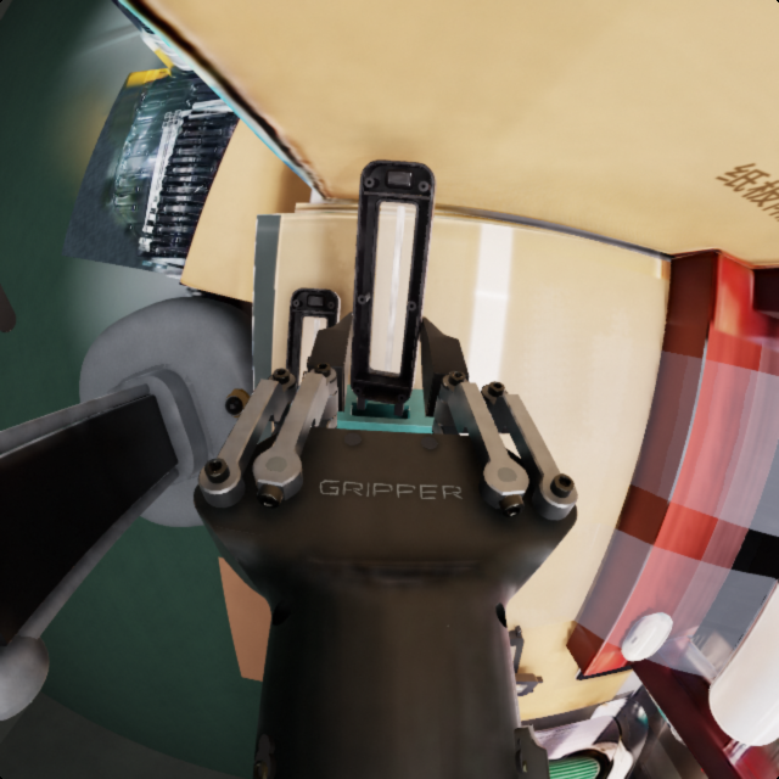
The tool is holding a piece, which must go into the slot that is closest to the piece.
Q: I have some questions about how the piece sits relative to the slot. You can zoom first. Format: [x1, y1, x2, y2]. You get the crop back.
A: [210, 200, 510, 500]
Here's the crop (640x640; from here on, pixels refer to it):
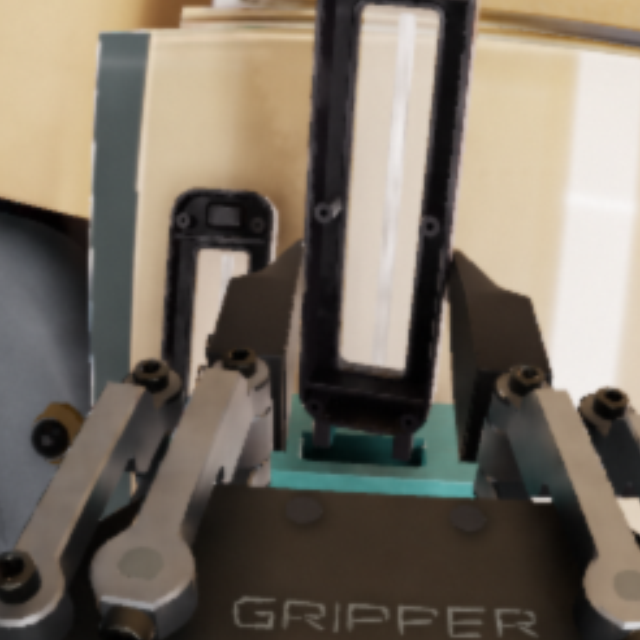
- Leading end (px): (363, 445)
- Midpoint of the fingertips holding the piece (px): (376, 247)
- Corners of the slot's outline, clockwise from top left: (302, 431), (424, 439), (426, 468), (297, 460)
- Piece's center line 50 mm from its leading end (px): (378, 255)
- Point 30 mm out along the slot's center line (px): (370, 344)
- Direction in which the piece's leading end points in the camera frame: [-0.08, 0.86, 0.50]
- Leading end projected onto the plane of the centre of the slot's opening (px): (362, 460)
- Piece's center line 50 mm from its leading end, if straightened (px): (377, 255)
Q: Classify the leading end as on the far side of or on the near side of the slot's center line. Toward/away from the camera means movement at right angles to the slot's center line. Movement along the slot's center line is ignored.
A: Near side
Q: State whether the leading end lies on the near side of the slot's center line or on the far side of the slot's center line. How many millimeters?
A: Near side, 5.2 mm
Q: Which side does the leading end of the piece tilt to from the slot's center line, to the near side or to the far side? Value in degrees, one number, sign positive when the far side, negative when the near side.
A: -0.2
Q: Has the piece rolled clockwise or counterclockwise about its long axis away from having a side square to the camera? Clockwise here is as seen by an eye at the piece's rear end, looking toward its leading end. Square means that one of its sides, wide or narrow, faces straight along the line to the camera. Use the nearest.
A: Clockwise
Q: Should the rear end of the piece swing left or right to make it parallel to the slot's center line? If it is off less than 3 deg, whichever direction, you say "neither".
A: neither
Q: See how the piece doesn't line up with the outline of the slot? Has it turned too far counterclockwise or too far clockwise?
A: clockwise
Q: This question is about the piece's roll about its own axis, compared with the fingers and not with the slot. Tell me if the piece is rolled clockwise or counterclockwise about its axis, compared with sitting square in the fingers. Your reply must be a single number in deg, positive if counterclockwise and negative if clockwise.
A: -11.7
